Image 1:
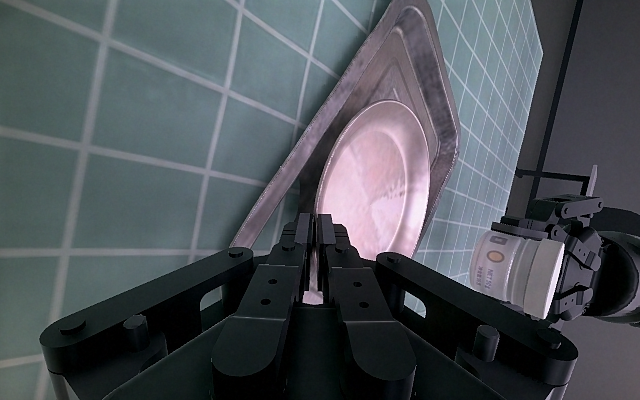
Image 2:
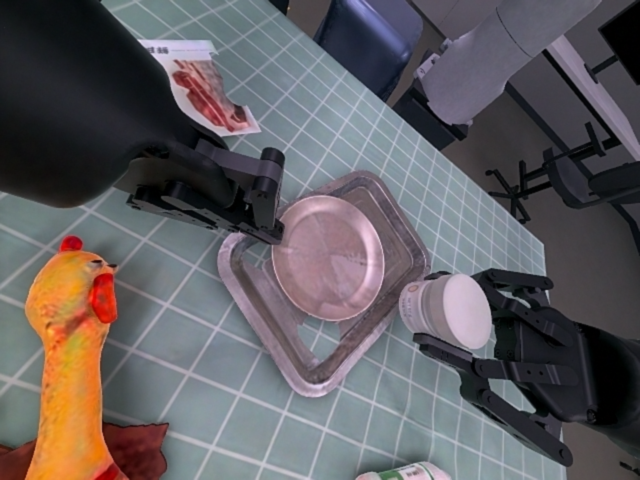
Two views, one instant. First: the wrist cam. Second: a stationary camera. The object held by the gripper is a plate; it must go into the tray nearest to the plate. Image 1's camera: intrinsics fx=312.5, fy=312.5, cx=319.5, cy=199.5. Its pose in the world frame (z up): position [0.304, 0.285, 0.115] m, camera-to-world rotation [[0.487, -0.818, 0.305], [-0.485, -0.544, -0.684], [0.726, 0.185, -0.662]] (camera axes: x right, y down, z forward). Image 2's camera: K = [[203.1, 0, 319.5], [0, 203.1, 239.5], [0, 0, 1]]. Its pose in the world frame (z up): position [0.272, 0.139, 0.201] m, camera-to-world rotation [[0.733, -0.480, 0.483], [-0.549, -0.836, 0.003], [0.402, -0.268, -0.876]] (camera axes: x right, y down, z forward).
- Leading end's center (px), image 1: (369, 204)
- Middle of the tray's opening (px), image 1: (385, 193)
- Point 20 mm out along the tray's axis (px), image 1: (409, 198)
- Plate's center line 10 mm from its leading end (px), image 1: (382, 207)
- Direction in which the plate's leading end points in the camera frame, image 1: [-0.74, -0.18, 0.65]
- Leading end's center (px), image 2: (330, 255)
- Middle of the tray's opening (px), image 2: (348, 258)
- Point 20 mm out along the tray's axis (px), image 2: (357, 255)
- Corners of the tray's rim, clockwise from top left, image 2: (219, 249), (369, 172), (429, 264), (314, 395)
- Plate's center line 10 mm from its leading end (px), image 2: (334, 253)
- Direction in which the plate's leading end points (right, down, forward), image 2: [-0.42, 0.27, 0.87]
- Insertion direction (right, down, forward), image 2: [-0.40, 0.27, 0.88]
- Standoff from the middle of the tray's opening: 0.4 cm
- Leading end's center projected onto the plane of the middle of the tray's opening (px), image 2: (328, 256)
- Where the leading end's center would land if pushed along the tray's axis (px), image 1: (365, 203)

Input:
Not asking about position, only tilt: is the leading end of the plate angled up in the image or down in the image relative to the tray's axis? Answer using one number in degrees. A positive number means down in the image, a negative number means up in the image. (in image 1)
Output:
1

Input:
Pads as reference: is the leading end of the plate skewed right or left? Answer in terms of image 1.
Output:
Left

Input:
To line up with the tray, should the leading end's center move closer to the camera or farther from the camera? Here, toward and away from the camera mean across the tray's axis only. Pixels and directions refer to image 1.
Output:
Farther

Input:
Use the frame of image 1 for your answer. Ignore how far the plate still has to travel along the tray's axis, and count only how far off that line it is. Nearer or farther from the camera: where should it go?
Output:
farther
